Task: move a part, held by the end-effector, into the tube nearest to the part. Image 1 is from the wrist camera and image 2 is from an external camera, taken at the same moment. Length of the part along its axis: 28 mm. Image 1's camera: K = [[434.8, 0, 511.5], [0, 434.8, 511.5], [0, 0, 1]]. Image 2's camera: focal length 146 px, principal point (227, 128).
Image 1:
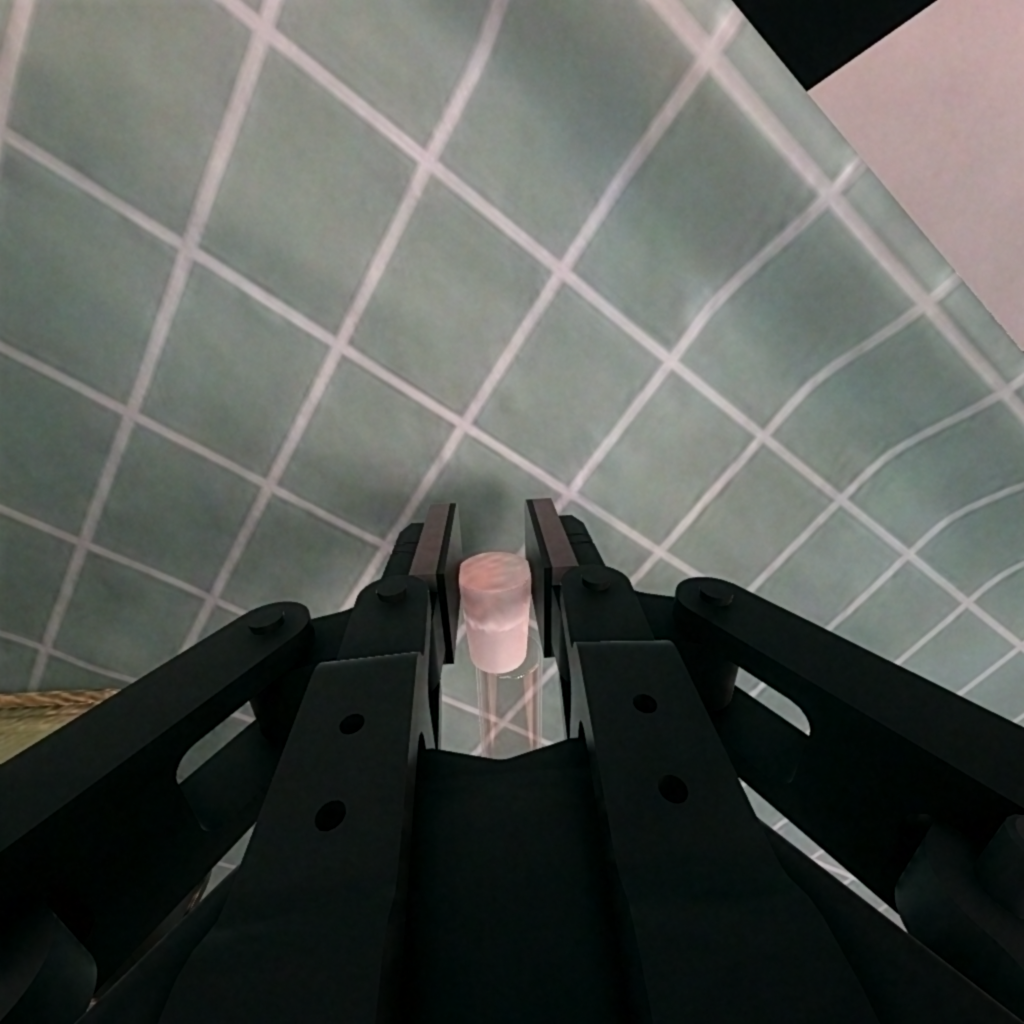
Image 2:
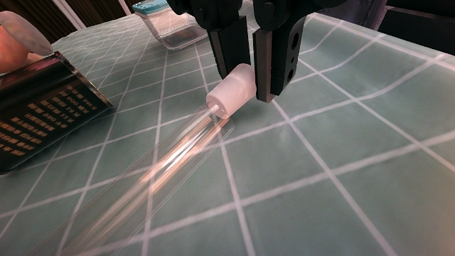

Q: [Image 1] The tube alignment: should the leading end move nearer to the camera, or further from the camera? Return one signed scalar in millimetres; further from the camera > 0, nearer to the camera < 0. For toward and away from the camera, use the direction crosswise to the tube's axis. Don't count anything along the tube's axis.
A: +3.1
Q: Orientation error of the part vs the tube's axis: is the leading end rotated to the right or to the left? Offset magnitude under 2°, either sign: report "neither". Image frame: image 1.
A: neither
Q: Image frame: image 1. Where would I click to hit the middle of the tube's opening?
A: (508, 652)
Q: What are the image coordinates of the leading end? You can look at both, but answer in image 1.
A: (498, 654)
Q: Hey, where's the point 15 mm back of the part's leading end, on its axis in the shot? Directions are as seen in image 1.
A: (496, 610)
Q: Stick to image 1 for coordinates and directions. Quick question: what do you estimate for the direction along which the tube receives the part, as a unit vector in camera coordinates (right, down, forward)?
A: [0.02, 0.91, 0.41]
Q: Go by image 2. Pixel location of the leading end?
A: (216, 107)
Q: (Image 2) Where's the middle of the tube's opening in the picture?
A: (219, 116)
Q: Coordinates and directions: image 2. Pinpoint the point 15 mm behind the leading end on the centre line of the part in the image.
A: (234, 91)
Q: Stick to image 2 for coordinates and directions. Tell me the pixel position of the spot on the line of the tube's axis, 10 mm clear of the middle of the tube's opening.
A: (231, 105)
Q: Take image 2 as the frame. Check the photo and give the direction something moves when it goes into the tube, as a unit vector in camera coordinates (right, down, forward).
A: [-0.64, 0.66, -0.40]
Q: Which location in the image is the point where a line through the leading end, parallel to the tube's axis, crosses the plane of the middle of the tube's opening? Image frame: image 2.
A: (213, 110)
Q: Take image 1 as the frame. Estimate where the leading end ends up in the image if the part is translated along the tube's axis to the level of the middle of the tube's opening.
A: (498, 660)
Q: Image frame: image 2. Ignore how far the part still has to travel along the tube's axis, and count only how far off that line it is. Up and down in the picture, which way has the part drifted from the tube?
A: Up
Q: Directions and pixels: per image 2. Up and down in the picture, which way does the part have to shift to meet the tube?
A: Down
